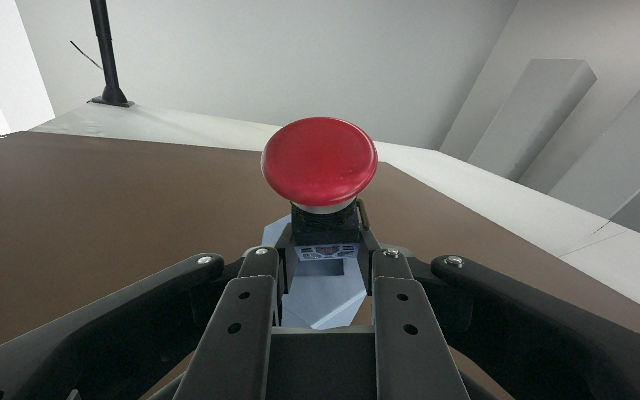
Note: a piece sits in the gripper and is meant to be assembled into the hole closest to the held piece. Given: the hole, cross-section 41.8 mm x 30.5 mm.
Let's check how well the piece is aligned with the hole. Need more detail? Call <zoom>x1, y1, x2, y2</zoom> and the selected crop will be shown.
<zoom>230, 100, 460, 330</zoom>
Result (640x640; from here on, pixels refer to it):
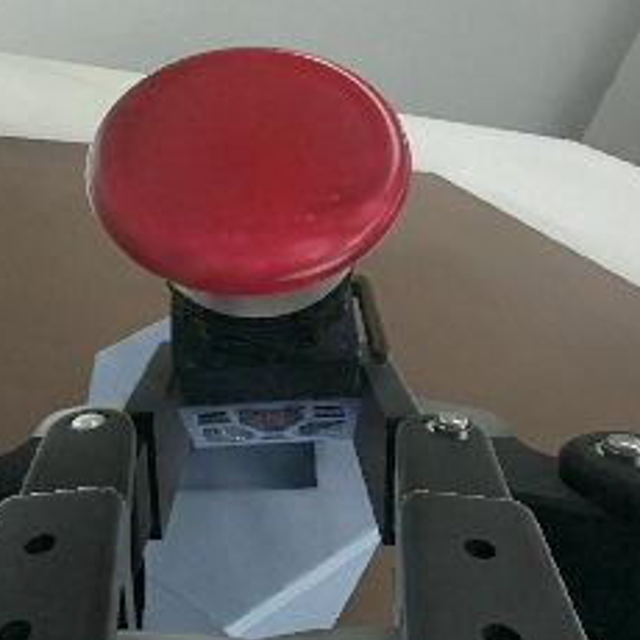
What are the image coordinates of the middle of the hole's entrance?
(228, 425)
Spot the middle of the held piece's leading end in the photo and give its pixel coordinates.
(271, 396)
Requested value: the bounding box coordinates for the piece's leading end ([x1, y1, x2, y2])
[194, 348, 354, 449]
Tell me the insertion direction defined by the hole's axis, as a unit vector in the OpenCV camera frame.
[0.08, 0.58, 0.81]
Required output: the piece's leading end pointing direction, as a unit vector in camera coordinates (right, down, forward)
[0.09, 0.56, 0.82]
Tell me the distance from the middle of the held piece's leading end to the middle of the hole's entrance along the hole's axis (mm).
8.2
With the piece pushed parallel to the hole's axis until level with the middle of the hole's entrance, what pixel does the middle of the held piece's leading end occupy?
(272, 410)
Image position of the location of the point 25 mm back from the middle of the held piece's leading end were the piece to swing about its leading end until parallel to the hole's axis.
(264, 344)
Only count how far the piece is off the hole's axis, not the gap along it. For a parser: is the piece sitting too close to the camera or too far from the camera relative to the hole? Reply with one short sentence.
It is too far from the camera.
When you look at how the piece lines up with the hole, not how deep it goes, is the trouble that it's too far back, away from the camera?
Yes
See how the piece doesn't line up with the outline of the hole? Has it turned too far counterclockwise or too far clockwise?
counterclockwise
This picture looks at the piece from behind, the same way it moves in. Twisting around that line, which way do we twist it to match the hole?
Clockwise.
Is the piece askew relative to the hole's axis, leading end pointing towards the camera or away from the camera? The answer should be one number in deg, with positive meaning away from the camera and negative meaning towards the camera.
+1
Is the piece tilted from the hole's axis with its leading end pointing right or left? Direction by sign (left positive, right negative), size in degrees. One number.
-1
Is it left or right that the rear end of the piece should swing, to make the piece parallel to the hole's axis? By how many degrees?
1° right
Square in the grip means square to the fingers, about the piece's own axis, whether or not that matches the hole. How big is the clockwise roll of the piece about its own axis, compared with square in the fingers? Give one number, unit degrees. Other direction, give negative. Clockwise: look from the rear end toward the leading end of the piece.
-2
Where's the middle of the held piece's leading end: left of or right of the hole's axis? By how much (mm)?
11.1 mm right
